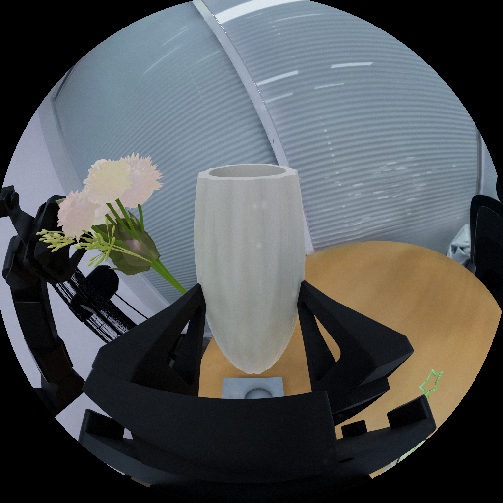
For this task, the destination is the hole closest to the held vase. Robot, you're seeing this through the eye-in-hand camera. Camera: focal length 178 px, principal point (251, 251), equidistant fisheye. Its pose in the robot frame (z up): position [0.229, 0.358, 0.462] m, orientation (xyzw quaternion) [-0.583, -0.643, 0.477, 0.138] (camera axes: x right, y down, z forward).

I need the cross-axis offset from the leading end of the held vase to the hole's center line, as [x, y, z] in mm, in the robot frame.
[-1.6, 3.8, -1.5]
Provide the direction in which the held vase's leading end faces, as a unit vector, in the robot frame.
[0.07, -0.35, -0.93]
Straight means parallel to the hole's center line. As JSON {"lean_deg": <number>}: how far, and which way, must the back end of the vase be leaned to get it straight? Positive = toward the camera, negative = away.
{"lean_deg": -9.7}
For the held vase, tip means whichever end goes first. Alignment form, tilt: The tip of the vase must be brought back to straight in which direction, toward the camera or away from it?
The tip must be brought back 9.7° toward the camera.
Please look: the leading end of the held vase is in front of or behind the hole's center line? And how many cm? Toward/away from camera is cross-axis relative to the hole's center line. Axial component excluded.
Can't tell exactly from this view: probably between 0.50 cm in front and 0.60 cm behind. I'd look again from closer, or from another side.
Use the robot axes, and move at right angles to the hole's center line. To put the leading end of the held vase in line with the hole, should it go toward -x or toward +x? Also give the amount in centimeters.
Hard to tell from this view: probably between 0.40 cm -x and 0.70 cm +x. A closer look or another angle would help.
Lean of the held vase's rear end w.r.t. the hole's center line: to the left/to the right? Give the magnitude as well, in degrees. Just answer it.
0.7° right
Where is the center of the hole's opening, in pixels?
(258, 395)
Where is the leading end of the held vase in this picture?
(253, 357)
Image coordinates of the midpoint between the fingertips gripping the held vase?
(250, 288)
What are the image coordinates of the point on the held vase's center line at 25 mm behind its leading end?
(253, 350)
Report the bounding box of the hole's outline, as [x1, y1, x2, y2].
[242, 382, 274, 409]
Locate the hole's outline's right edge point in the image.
(274, 394)
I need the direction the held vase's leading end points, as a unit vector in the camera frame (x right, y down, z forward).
[0.02, 0.81, 0.58]
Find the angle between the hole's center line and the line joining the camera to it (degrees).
17.4
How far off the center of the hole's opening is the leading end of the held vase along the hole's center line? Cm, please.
Hard to tell at this size: probably 15.40 to 19.60 cm. A closer look would help.
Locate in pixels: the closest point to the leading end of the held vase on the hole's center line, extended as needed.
(257, 356)
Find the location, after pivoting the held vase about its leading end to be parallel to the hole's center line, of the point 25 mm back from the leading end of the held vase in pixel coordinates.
(253, 347)
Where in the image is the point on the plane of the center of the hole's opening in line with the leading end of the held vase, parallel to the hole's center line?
(256, 395)
